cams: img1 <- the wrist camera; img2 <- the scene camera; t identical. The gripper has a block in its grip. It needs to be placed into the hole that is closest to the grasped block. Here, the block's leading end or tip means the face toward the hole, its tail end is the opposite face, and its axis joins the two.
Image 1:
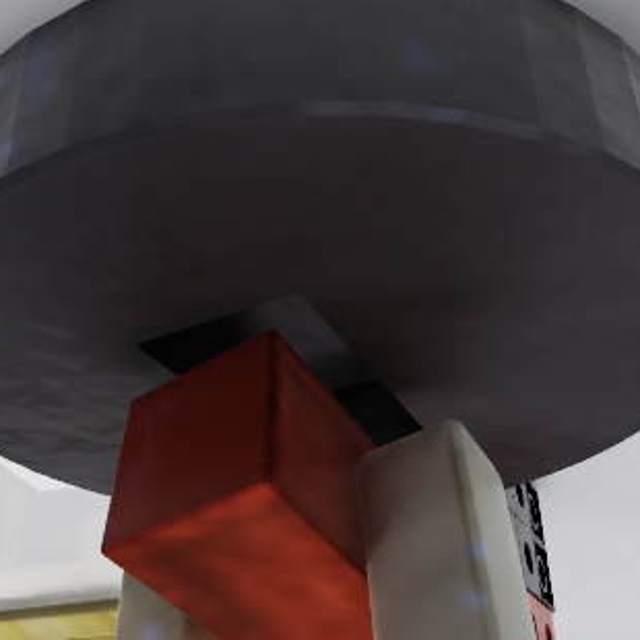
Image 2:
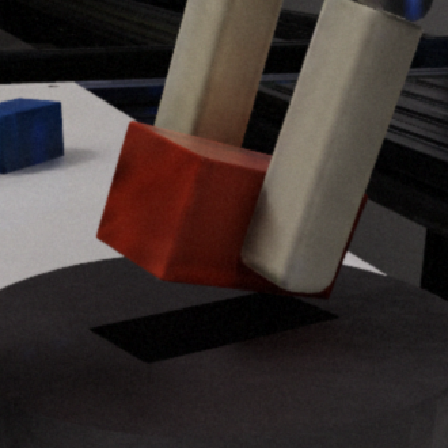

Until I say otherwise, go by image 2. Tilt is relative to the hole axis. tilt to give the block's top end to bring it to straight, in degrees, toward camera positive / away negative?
+4.0°
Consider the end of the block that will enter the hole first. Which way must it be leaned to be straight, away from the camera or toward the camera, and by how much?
Away from the camera, 4.0°
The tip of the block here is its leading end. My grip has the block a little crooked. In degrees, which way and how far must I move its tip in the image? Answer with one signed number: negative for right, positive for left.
-18.1°
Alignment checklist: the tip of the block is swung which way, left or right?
left
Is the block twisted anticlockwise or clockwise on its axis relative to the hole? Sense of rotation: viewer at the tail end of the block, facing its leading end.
anticlockwise
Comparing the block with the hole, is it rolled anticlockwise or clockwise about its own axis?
anticlockwise
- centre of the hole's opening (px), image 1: (303, 399)
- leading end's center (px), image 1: (303, 472)
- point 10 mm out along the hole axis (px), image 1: (304, 450)
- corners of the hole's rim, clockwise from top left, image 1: (133, 344), (298, 292), (437, 442), (306, 469)
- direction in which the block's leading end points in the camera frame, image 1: [0.04, -0.73, 0.68]
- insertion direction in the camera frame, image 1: [0.00, -0.91, 0.42]
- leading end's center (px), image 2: (217, 270)
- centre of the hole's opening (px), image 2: (217, 322)
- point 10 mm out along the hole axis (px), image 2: (217, 286)
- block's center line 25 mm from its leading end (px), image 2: (249, 175)
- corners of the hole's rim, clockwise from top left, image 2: (87, 328), (275, 288), (341, 317), (146, 364)
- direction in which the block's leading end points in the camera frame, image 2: [-0.32, 0.87, 0.38]
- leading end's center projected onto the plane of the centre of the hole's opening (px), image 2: (216, 322)
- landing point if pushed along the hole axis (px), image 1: (301, 399)
